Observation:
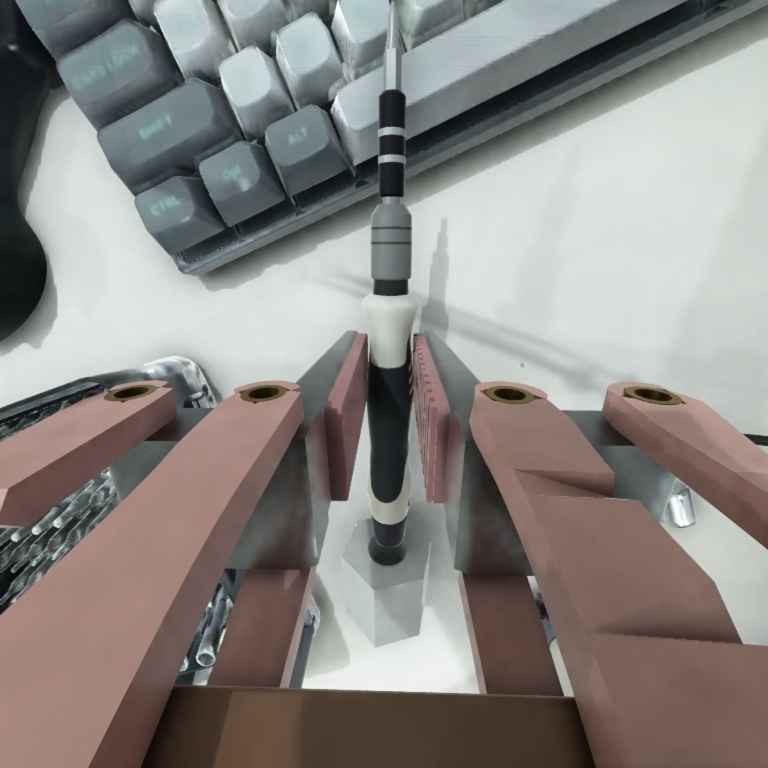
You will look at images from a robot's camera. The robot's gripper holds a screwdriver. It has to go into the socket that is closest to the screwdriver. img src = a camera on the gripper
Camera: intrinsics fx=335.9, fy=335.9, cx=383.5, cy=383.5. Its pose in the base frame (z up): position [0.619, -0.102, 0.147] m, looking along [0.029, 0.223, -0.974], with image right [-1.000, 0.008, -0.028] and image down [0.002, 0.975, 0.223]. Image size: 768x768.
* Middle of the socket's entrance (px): (387, 547)
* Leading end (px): (389, 540)
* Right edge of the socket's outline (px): (407, 547)
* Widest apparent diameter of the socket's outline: 39 px
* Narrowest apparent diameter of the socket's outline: 35 px
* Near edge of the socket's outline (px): (387, 565)
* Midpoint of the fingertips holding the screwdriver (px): (390, 363)
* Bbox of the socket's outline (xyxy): [368, 530, 407, 565]
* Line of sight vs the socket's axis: 37.9 deg
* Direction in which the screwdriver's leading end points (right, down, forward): [0.00, 0.92, 0.38]
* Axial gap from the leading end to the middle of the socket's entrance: 4.8 mm
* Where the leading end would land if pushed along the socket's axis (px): (389, 548)
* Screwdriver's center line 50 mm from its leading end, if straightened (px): (389, 434)
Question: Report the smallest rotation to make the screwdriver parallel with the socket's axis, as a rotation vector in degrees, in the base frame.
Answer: [-4, 0, 0]
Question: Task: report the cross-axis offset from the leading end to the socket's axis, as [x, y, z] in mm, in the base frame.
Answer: [0.5, -0.1, -0.5]
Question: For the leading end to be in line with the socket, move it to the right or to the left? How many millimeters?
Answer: Left, 0.5 mm
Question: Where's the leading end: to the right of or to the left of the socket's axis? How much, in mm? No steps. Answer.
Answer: Right, 0.5 mm
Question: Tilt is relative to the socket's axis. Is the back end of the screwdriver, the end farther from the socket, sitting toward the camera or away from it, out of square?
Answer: Away from it
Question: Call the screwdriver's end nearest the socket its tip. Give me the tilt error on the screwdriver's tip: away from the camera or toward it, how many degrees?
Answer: Toward the camera, 3.7°
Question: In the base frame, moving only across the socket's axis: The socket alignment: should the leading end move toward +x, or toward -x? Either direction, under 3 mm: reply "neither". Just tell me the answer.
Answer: neither
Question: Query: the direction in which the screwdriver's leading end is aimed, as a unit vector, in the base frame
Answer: [0.01, 0.99, -0.17]
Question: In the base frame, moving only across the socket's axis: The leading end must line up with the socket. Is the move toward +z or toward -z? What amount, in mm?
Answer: -z, 0.5 mm
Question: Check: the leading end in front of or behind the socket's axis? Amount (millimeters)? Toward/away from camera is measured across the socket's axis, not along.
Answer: In front, 0.5 mm
